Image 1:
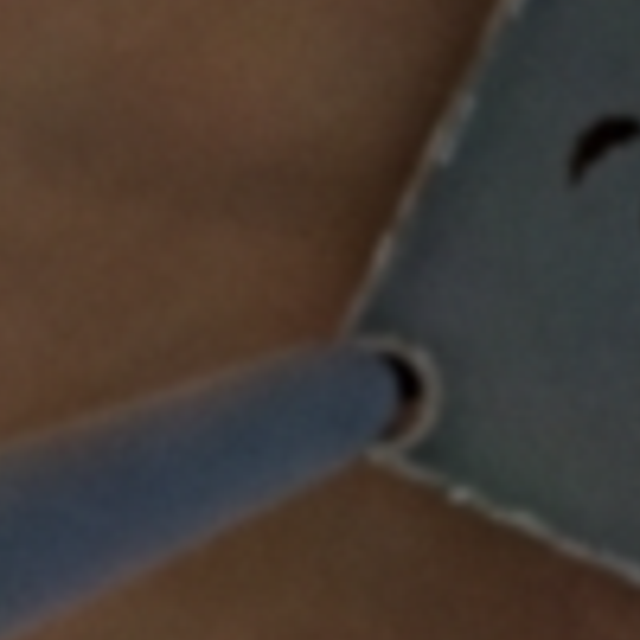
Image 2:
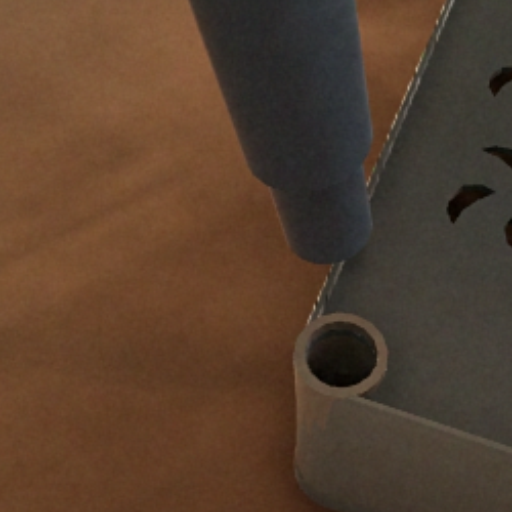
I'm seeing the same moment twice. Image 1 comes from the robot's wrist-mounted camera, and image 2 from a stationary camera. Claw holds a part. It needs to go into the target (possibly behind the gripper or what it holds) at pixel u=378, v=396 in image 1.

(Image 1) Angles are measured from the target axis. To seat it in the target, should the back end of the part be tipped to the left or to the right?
right
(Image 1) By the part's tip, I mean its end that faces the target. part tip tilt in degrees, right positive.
9
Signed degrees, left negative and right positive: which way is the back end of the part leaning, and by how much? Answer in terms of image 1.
-9°
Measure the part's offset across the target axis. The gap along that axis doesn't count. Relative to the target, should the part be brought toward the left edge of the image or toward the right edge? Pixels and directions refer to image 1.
It should be brought toward the right edge.
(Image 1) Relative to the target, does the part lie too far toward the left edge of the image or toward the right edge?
It lies too far toward the left edge.
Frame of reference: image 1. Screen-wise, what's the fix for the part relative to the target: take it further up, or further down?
Take it further down on the screen.
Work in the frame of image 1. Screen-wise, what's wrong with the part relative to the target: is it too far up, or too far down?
It's too far up on the screen.
